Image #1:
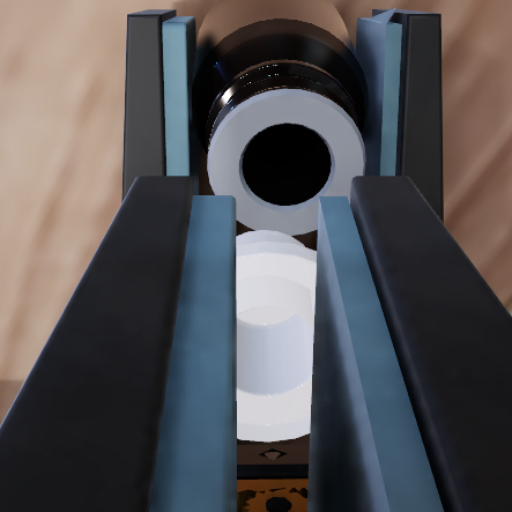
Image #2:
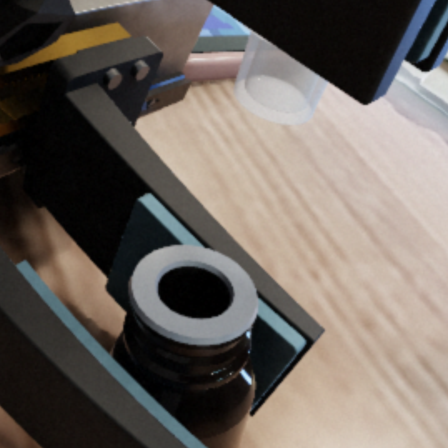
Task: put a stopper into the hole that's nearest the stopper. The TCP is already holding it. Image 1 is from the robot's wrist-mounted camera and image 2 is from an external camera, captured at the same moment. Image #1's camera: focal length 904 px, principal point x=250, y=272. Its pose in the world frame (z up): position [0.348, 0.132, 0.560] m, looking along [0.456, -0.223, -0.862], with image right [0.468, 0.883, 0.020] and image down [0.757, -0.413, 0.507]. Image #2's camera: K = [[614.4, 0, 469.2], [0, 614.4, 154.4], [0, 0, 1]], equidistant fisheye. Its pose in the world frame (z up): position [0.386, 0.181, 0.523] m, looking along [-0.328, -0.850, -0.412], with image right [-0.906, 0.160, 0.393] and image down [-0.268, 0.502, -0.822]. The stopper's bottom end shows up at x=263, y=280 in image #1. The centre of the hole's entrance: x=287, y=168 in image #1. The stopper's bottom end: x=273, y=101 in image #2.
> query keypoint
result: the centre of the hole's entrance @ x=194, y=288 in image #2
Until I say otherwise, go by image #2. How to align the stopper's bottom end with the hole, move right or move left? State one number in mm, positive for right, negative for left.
-4.3
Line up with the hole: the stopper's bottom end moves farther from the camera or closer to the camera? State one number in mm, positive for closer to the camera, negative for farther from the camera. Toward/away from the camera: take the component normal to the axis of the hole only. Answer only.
+2.0
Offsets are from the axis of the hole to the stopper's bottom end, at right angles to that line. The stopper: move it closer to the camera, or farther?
Closer
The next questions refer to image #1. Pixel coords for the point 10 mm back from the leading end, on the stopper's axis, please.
x=266, y=337
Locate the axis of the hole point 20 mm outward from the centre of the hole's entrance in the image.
x=297, y=249
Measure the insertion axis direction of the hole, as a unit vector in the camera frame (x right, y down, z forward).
[-0.02, -0.51, 0.86]
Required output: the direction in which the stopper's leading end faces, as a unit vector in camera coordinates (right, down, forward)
[-0.01, -0.44, 0.90]
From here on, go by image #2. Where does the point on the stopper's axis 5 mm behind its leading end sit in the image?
x=287, y=64
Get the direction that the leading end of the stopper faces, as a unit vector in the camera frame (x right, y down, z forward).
[-0.46, 0.79, 0.41]
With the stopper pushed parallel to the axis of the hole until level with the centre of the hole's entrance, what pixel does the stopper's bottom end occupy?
x=225, y=285
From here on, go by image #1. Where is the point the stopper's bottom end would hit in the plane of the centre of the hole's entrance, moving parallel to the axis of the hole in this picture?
x=254, y=147
